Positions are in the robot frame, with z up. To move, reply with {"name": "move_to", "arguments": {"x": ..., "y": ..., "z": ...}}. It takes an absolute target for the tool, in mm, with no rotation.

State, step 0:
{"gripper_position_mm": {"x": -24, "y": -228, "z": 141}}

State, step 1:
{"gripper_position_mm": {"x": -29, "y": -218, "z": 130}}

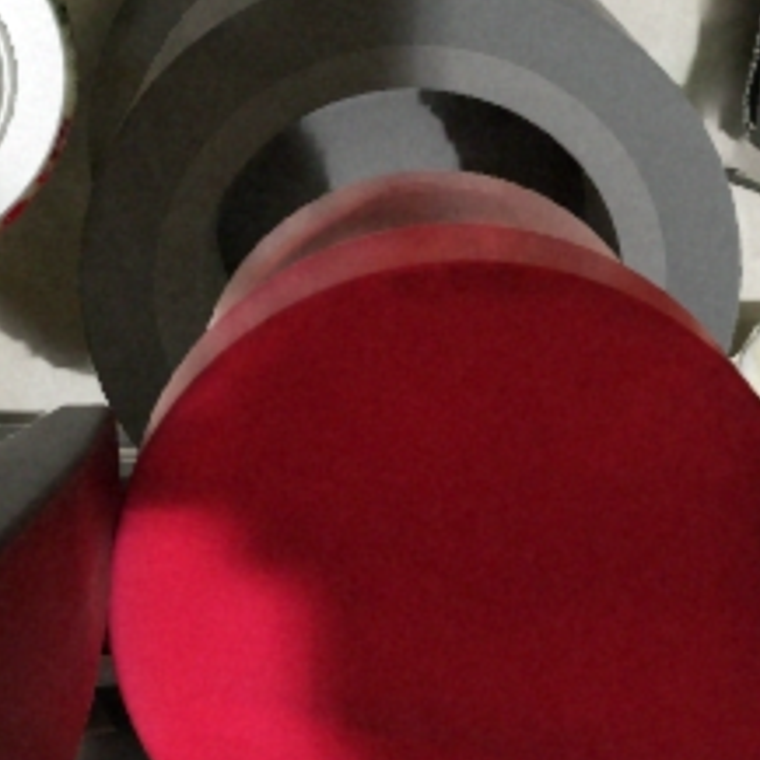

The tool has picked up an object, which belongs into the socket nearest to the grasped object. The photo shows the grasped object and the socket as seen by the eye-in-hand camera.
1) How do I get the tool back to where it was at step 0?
{"name": "move_to", "arguments": {"x": -24, "y": -228, "z": 141}}
